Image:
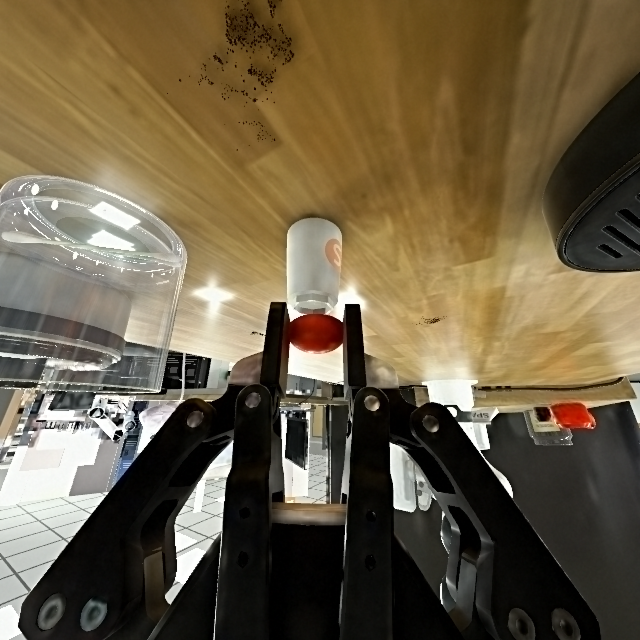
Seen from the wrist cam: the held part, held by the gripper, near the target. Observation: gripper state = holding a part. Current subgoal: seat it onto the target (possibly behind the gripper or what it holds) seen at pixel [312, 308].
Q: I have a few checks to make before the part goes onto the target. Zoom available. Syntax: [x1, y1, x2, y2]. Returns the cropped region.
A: [260, 250, 370, 360]
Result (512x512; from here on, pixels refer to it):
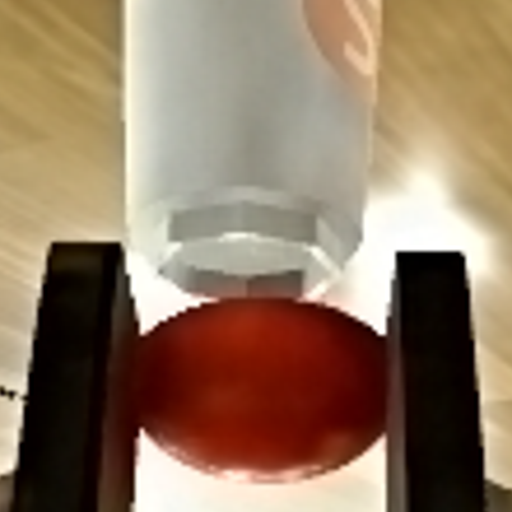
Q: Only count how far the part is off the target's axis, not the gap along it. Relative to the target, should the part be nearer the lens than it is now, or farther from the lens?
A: Farther
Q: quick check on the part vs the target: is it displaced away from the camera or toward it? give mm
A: toward the camera, 9.0 mm
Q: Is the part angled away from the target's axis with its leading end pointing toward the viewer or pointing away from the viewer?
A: away
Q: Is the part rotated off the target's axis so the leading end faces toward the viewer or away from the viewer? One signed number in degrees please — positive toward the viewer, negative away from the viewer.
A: -14.4
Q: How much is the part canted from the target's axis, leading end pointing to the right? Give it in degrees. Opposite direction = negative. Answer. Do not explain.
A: 0.1
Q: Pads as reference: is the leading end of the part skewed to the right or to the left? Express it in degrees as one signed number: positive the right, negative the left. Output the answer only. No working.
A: -0.3
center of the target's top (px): (244, 273)
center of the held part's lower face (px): (264, 371)
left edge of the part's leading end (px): (129, 367)
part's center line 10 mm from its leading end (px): (262, 453)
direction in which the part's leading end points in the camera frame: [0.01, -0.83, 0.56]
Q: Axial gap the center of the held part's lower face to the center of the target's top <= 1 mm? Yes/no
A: no
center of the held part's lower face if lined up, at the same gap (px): (241, 394)
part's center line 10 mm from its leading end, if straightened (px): (262, 461)
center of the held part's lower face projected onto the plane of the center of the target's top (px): (267, 244)
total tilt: 14.4°
